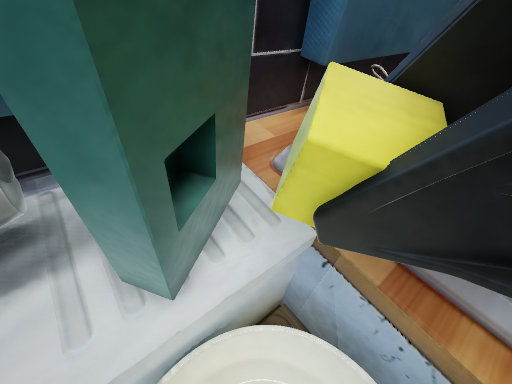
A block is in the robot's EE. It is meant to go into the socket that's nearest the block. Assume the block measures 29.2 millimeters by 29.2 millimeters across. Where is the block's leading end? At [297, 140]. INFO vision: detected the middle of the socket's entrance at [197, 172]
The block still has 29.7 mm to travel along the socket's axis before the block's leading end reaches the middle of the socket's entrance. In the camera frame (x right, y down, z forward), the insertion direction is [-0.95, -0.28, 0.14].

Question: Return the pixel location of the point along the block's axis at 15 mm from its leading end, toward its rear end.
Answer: [351, 161]

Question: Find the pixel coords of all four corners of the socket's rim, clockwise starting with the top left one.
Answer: [163, 159], [215, 112], [216, 179], [178, 232]

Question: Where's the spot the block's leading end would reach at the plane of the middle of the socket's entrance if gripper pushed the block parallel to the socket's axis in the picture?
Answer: [194, 114]

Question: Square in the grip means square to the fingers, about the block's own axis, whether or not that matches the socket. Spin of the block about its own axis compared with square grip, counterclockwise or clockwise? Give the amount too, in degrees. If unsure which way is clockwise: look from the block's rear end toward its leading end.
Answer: 7 degrees counterclockwise

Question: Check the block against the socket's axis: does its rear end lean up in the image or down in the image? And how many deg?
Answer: 6 degrees down

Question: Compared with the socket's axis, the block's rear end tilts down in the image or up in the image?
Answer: Down

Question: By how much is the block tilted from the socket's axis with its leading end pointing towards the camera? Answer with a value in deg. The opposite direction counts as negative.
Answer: 6

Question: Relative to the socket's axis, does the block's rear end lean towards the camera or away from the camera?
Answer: Away

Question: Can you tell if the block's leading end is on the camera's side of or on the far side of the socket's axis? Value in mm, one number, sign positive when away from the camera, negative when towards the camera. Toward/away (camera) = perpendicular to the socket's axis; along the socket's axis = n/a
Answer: -11

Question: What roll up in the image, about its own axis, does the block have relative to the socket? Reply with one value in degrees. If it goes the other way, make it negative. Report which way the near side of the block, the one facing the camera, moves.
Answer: -13
